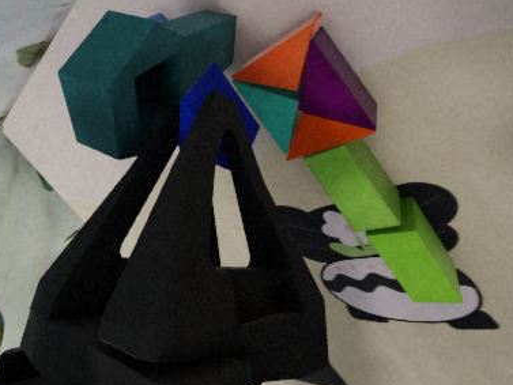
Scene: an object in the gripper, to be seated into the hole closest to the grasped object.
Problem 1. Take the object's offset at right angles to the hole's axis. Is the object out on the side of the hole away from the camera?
Yes
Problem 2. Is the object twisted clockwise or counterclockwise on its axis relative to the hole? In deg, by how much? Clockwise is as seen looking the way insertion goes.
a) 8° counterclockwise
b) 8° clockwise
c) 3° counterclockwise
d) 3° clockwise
a
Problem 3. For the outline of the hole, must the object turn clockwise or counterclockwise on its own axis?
Clockwise
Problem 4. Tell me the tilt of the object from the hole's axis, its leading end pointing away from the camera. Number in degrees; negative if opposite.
-8
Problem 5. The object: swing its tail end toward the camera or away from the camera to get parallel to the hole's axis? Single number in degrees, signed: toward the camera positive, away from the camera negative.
+8
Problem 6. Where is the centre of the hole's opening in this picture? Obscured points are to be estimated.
[160, 94]
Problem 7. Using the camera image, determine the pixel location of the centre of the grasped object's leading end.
[195, 104]
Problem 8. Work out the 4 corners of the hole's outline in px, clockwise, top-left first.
[133, 77], [179, 51], [180, 106], [141, 139]
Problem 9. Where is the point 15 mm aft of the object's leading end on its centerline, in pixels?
[228, 117]
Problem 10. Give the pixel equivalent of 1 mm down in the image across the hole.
2.4
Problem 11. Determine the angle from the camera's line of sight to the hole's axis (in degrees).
58
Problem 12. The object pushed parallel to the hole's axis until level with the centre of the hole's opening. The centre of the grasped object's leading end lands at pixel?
[163, 94]
